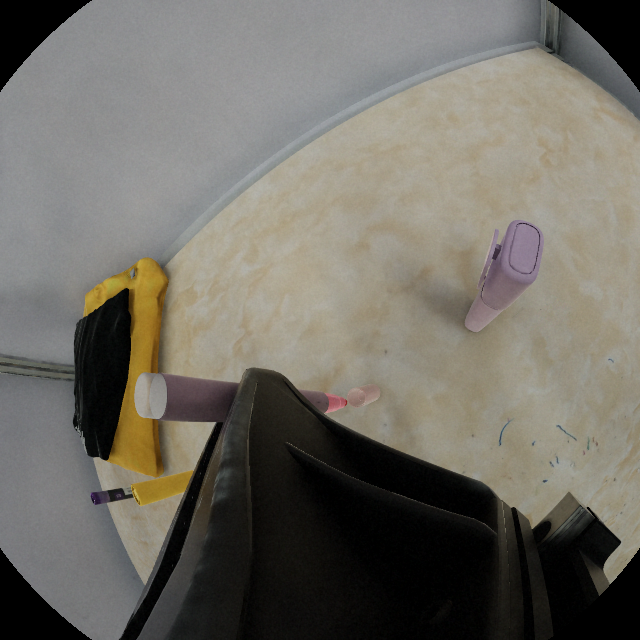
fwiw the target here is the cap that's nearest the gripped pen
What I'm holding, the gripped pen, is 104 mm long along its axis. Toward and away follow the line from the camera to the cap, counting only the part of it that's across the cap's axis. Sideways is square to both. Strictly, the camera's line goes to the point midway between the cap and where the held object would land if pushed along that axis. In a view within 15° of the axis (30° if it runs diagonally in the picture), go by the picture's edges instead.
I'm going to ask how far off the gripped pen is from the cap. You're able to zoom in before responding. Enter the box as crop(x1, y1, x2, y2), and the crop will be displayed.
crop(300, 360, 400, 460)
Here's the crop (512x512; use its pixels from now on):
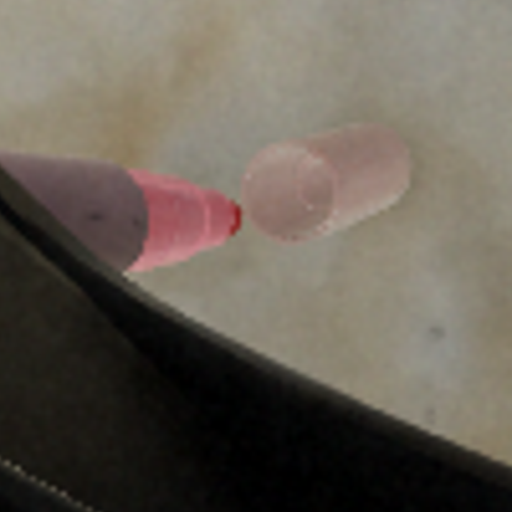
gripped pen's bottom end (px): (233, 217)
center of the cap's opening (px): (289, 193)
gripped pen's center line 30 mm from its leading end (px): (71, 222)
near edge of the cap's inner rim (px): (331, 178)
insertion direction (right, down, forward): [0.40, 0.18, 0.90]
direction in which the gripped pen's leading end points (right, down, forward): [0.54, 0.24, 0.81]
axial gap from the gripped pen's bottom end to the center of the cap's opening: 23 mm
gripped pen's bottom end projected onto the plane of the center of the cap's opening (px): (295, 196)
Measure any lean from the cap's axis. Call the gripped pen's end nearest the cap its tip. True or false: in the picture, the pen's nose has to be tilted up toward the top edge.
True
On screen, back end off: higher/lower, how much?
Higher, 7.4°
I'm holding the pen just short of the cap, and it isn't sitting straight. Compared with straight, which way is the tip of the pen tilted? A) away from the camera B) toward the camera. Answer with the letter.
B
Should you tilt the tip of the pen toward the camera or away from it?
away
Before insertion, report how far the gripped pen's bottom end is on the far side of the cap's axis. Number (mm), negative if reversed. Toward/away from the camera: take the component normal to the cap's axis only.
-1
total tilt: 9.9°
